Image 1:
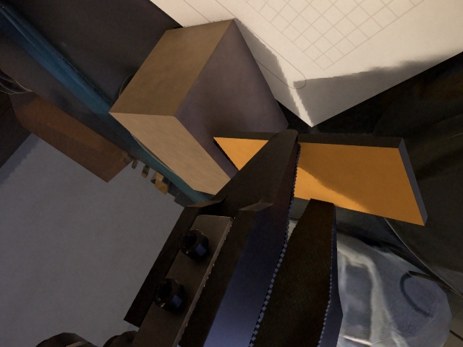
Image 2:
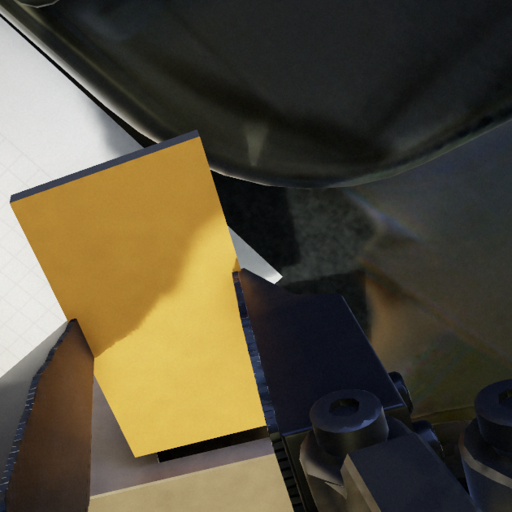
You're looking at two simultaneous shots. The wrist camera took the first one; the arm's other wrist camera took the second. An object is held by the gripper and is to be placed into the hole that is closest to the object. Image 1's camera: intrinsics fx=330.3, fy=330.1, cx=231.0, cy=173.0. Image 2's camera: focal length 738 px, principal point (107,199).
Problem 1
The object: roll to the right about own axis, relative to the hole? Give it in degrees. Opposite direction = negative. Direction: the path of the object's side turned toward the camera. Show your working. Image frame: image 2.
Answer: Across its leading end, its midline runs from (137,456) to (285,414)
Matched to the hole, that would run from (137,460) to (283,411)
So it's rolled about 4° to the left
Answer: -4
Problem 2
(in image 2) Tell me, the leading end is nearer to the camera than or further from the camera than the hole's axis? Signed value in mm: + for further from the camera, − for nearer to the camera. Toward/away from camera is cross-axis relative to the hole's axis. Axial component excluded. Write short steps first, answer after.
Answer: Image 2: leading end at (210,436), hole at (234,438)
Image 1: leading end at (235,160), hole at (235,162)
Let g be the gap along the axis, d the offset away from image 2's camera, and s the offset to the right in image 2
s ≈ -4.5 mm
In image 2 it looks 1.2 mm out along the axis: 0.75 g + 0.66 d + 0.01 s = 1.2
In image 1 it looks -0.4 mm across the axis (down is positive): -0.84 d + 0.54 s = -0.4
Solving: g = 3.8 mm, d = -2.4 mm
Answer: -2.4
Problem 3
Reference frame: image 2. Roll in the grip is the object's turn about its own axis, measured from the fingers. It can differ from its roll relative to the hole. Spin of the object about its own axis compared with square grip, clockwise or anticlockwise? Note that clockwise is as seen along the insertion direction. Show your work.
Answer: Across its leading end, its midline runs from (137,456) to (285,414)
Square in the fingers, that would run from (136,454) to (286,416)
So it's rolled about 2° anticlockwise
Answer: anticlockwise
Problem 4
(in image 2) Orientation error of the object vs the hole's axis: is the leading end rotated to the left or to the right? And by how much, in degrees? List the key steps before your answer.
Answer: Leading end at (210,436)
50 mm back along its center line: (128,225)
If it were straight, that would be at (161,206)
The difference has a component of 35.3 px to the left
At about 5.91 px/mm, that's 35.3 / 5.91 = 6.0 mm
Its rear end leans asin(6.0 / 50) = 7° that way, so its leading end points to the right
Answer: 7° right
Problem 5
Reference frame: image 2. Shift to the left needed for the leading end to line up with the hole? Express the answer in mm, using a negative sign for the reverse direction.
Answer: -4.5
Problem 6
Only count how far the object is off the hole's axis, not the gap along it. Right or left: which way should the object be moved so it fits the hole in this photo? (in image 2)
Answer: right
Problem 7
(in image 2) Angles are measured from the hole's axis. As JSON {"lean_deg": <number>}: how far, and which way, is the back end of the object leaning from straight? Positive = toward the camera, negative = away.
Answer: {"lean_deg": 4}
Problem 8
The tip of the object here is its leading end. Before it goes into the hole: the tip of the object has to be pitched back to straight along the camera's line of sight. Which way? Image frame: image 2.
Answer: Toward the lens
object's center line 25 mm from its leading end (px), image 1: (290,169)
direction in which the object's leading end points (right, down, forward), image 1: [-0.69, -0.13, 0.71]
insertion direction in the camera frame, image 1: [-0.79, -0.15, 0.60]
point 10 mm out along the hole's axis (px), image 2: (226,398)
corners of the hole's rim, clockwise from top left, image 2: (156,450), (307,415), (313,426), (158,462)
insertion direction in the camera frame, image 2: [0.22, 0.90, 0.37]
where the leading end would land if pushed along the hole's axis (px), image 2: (213,450)
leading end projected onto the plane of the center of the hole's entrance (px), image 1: (227,159)
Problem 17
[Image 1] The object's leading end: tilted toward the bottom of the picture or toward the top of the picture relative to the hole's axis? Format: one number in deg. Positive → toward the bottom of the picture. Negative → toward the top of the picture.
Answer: 0
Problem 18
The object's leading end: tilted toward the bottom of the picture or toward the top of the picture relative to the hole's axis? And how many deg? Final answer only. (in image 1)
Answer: 0°
